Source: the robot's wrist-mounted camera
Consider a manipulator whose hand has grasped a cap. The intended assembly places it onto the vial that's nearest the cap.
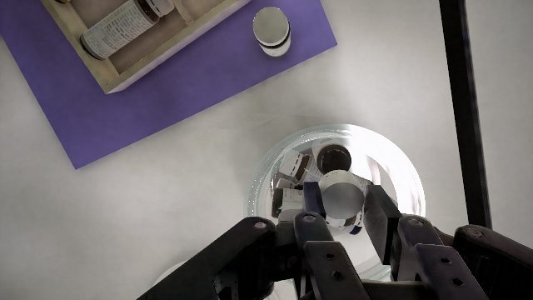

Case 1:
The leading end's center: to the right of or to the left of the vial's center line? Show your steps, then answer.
Leading end at (338,187), vial at (335,164)
Gap along the axis ≈ 50.4 mm
Pushed straight on, it lands at (327,164)
Its miss has a component of 8.2 px left
Scale that way ≈ 1.53 px/mm
Offset = 8.2 / 1.53 = 5.4 mm
So: left
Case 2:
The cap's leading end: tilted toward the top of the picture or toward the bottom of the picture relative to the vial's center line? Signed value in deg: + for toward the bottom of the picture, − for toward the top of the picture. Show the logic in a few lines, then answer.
Leading end at (338,187)
10 mm back along its center line: (340,197)
If it were straight, that would be at (340,193)
The difference has a component of 4.2 px toward the bottom of the picture
At about 1.97 px/mm, that's 4.2 / 1.97 = 2.1 mm
Its rear end leans asin(2.1 / 10) = 12° that way, so its leading end points toward the top of the picture
So: -12
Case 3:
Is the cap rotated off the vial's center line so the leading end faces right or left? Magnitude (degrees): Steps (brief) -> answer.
Leading end at (338,187)
10 mm back along its center line: (340,197)
If it were straight, that would be at (340,193)
The difference has a component of 0.3 px right
At about 2.09 px/mm, that's 0.3 / 2.09 = 0.1 mm
Its rear end leans asin(0.1 / 10) = 1° that way, so its leading end points left
So: 1° left
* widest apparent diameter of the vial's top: 28 px
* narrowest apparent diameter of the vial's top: 26 px
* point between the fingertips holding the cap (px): (338,200)
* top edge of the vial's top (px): (336,150)
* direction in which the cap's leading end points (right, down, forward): [0.06, -0.40, 0.92]
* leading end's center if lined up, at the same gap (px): (348,187)
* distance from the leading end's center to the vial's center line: 5.4 mm
